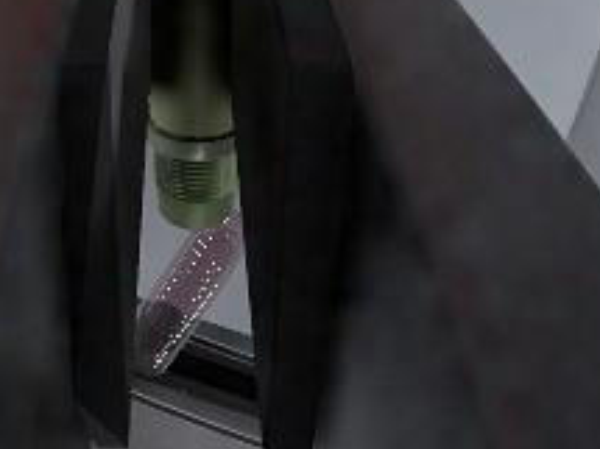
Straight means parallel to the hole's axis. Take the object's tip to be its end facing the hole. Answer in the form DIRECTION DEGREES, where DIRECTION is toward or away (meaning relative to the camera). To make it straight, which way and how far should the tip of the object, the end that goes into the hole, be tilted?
away 4.2

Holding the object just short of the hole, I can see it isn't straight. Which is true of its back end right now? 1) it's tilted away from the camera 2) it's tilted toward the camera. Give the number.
1

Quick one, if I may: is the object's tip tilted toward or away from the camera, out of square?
Toward

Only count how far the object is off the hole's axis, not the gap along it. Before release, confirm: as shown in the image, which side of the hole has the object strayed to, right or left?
Right

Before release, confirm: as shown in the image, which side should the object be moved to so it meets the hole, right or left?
Left

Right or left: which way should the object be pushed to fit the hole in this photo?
It should be pushed to the left.

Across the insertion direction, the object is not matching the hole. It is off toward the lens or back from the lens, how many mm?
Back from the lens, 4.8 mm.

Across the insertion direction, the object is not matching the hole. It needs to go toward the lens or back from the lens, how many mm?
Toward the lens, 4.8 mm.

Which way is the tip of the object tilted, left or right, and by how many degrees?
Right, 24.3 degrees

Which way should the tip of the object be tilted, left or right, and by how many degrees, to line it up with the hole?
Left, 24.3 degrees

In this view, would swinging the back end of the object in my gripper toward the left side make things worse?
Yes
